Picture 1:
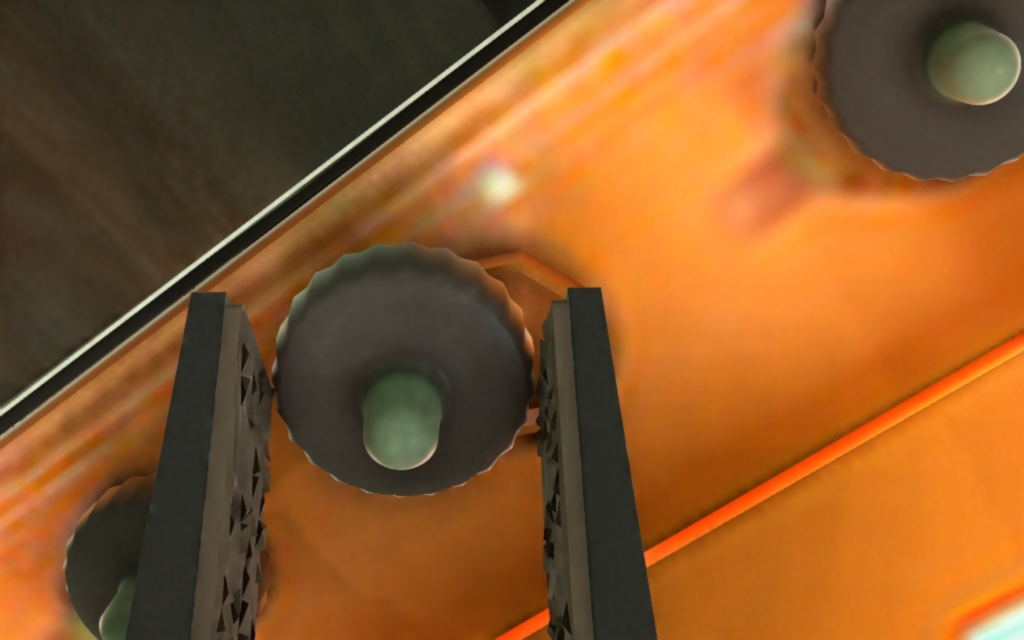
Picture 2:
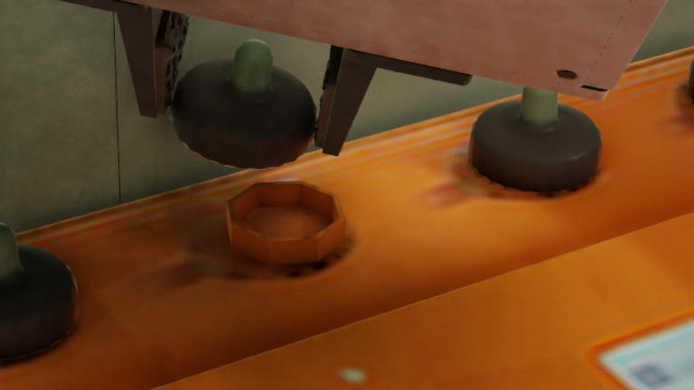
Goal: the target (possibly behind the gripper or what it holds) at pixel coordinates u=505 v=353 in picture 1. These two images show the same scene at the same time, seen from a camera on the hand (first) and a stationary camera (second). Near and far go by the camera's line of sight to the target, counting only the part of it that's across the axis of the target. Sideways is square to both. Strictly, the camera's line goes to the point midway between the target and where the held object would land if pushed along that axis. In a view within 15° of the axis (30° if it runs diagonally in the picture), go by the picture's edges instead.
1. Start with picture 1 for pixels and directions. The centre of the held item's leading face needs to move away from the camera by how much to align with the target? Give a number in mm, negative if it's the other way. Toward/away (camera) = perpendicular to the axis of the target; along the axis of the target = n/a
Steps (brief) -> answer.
Picture 1: leading end at (406, 358), target at (505, 353)
Picture 2: leading end at (241, 128), target at (285, 210)
Let g be the gap along the axis, d the offset away from picture 1's camera, and s the offset to the right in picture 1
s ≈ -13.4 mm
In picture 1 it looks 4.7 mm out along the axis: 0.37 g + 0.92 d + 0.1 s = 4.7
In picture 2 it looks 20.0 mm out along the axis: 0.86 g - 0.46 d - 0.24 s = 20.0
Solving: g = 19.0 mm, d = -1.1 mm
Final answer: 1.1
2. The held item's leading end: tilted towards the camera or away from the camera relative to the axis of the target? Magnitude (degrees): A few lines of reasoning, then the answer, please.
If it were straight, the held item would be seen about 24° from end-on
It's seen about 26° from end-on
Its back end leans 26 - 24 = 2° away from the camera, so its leading end points towards the camera
Final answer: Towards, 2°
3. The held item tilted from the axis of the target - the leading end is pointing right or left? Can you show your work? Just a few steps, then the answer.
Leading end at (406, 358)
20 mm back along its center line: (401, 429)
If it were straight, that would be at (375, 416)
The difference has a component of 28.7 px right
At about 8.07 px/mm, that's 28.7 / 8.07 = 3.6 mm
Its back end leans asin(3.6 / 20) = 10° that way, so its leading end points left
Final answer: Left
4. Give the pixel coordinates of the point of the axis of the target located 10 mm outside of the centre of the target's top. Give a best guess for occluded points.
(498, 377)
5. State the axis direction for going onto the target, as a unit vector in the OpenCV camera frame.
[0.10, -0.33, 0.94]
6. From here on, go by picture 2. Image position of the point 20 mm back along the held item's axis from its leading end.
(253, 61)
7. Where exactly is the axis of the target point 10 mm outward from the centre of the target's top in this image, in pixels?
(286, 175)
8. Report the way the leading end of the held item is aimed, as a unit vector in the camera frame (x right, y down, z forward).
[-0.18, 0.79, 0.58]
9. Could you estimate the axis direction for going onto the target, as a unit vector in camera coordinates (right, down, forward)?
[-0.03, 0.86, 0.51]
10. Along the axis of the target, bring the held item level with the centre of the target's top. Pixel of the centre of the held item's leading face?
(241, 194)
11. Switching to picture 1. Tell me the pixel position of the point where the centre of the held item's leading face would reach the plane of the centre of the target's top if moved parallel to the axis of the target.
(429, 315)
